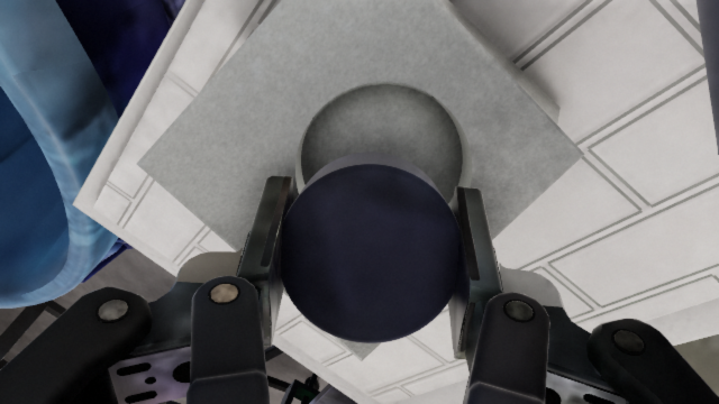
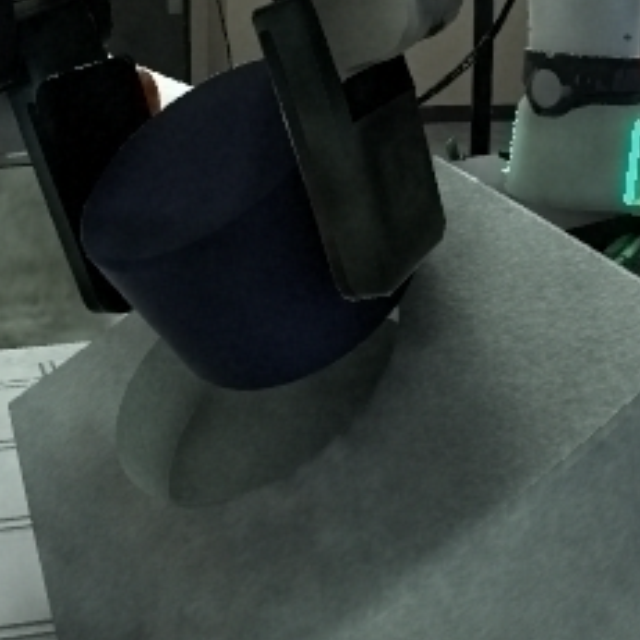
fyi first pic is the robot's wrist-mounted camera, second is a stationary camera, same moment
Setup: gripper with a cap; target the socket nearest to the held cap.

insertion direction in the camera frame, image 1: [0.00, -0.24, 0.97]
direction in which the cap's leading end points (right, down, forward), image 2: [0.56, 0.68, 0.47]
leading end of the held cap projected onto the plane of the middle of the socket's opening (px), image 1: [370, 227]
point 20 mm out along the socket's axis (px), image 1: [386, 188]
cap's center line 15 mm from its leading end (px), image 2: [247, 212]
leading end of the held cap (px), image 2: [297, 280]
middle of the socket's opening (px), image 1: [383, 172]
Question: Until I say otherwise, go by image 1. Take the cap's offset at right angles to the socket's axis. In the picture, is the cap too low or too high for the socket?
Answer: It's too low in the picture.
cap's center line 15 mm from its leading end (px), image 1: [370, 243]
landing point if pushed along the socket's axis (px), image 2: [301, 287]
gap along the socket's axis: 2 mm
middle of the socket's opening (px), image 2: [248, 366]
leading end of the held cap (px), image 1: [370, 229]
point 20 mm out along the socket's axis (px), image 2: [174, 271]
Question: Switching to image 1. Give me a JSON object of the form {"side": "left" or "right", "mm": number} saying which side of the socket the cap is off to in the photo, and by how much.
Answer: {"side": "left", "mm": 4}
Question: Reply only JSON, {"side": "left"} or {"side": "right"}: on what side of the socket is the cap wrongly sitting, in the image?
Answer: {"side": "left"}
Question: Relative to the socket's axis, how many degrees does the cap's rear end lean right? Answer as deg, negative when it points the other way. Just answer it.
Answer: -1.1
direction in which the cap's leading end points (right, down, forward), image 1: [0.02, -0.19, 0.98]
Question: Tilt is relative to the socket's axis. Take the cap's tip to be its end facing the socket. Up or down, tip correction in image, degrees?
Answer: Up 3.1°
